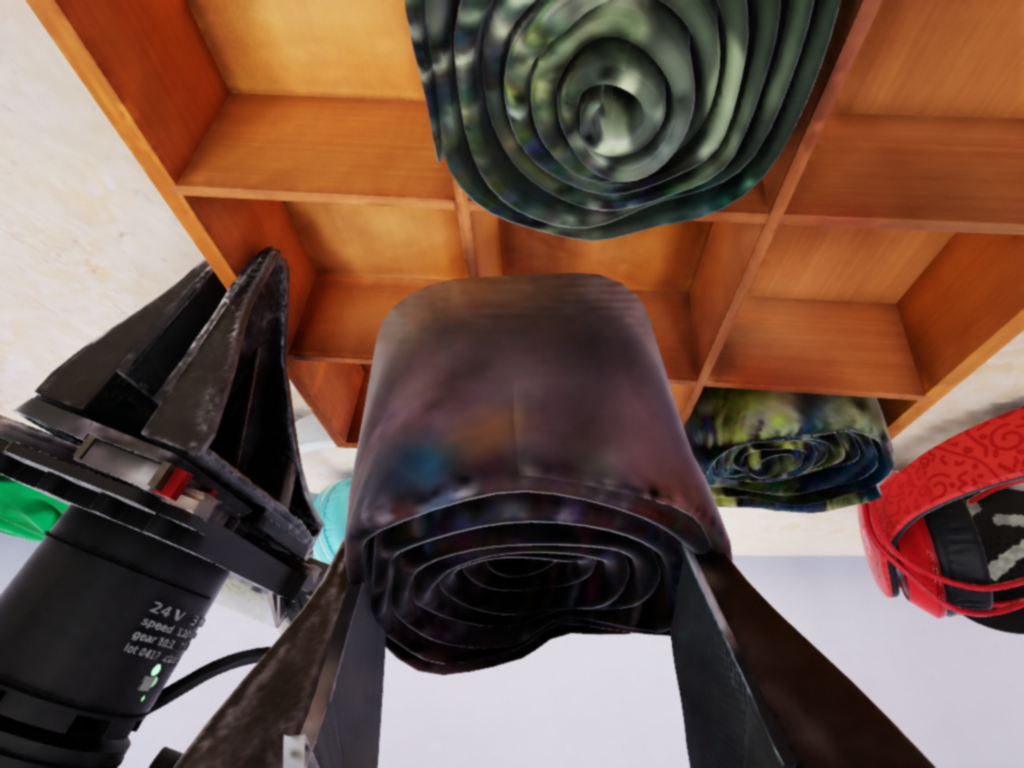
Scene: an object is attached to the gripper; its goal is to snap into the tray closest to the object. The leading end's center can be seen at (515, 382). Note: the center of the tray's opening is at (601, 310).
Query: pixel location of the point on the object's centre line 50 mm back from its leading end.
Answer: (525, 527)
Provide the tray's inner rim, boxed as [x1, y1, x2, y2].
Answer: [469, 211, 768, 381]
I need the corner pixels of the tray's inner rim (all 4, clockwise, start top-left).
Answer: (469, 211), (768, 222), (697, 381), (490, 368)
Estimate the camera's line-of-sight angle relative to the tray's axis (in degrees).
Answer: 51.4°
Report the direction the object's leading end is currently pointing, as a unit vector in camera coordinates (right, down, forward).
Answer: [-0.04, -0.73, 0.69]
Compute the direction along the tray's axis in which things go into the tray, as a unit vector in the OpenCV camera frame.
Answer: [0.10, -0.85, 0.51]
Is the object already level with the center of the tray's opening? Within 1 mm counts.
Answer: no
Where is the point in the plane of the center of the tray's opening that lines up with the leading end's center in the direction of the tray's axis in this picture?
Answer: (523, 305)
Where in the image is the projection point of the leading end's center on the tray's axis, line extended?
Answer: (599, 388)
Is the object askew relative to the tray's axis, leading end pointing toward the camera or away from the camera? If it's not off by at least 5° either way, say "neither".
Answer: away
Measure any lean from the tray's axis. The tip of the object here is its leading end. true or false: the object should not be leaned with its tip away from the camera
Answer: true
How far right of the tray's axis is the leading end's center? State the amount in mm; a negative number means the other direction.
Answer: -26.0
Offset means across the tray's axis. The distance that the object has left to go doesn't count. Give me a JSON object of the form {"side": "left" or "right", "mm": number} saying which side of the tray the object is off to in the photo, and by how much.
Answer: {"side": "left", "mm": 26.0}
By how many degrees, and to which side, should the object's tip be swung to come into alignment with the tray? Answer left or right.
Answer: 8.4 degrees, right
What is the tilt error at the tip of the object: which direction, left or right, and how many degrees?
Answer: Left, 8.4°
